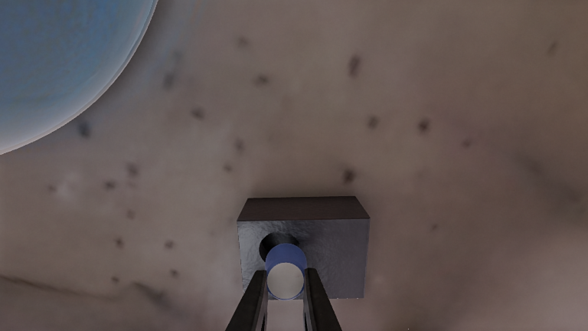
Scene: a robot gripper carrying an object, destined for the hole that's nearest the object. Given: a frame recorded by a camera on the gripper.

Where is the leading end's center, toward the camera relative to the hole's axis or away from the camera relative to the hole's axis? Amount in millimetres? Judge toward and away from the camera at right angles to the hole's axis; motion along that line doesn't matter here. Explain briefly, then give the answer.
Leading end at (286, 263), hole at (279, 250)
Gap along the axis ≈ 7.1 mm
Pushed straight in, it lands at (286, 254)
Its miss has a component of 3.5 px away from the camera
Scale that way ≈ 1.72 px/mm
Offset = 3.5 / 1.72 = 2.0 mm
So: Away, 2.0 mm
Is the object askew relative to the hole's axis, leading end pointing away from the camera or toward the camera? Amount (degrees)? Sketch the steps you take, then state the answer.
If it were straight, the object would be seen about 38° from end-on
It's seen about 25° from end-on
Its rear end leans 38 - 25 = 13° toward the camera, so its leading end points away from the camera
So: Away, 13°
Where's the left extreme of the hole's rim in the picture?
(258, 248)
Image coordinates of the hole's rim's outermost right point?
(300, 251)
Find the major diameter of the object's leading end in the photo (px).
42 px
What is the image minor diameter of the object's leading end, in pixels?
41 px
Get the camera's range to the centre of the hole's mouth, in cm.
12.1 cm
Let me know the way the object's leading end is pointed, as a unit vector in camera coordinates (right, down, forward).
[-0.02, -0.02, 1.00]
